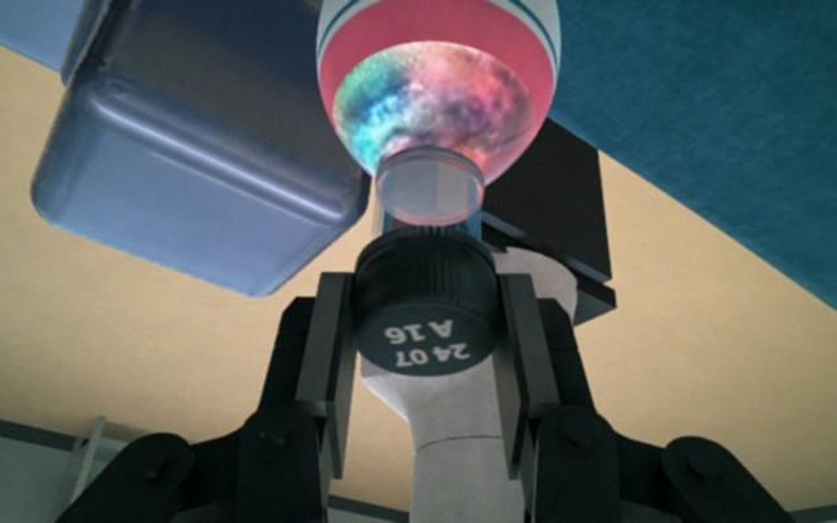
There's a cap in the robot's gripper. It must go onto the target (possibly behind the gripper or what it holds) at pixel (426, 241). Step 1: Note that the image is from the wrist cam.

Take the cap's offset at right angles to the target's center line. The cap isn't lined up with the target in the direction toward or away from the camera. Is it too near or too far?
Too near
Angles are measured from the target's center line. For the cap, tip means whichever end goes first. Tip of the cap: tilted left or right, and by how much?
Left by 3°
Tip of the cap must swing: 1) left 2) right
2
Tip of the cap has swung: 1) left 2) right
1
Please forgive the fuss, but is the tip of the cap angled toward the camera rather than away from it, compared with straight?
No
